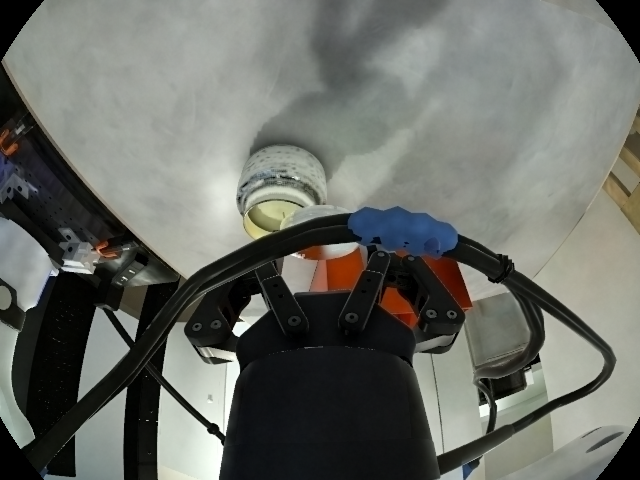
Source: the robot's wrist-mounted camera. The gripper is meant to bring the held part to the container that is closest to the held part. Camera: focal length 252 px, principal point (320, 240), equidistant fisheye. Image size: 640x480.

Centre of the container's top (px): (278, 226)
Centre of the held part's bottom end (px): (320, 228)
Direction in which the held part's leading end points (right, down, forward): [-0.04, -0.87, 0.49]
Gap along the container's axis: 4.8 mm
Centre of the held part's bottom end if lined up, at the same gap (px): (278, 230)
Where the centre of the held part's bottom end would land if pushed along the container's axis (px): (320, 224)
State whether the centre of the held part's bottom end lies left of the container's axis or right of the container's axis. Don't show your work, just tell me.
Right
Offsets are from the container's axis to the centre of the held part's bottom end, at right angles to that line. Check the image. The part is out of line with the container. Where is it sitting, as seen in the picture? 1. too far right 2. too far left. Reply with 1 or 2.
1
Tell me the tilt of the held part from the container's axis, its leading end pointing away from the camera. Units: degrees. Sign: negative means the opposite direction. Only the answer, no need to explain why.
-8
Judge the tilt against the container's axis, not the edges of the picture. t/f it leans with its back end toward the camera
false
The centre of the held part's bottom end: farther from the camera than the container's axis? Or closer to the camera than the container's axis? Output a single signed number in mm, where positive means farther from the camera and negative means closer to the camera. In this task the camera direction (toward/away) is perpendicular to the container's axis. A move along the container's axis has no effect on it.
-3.2
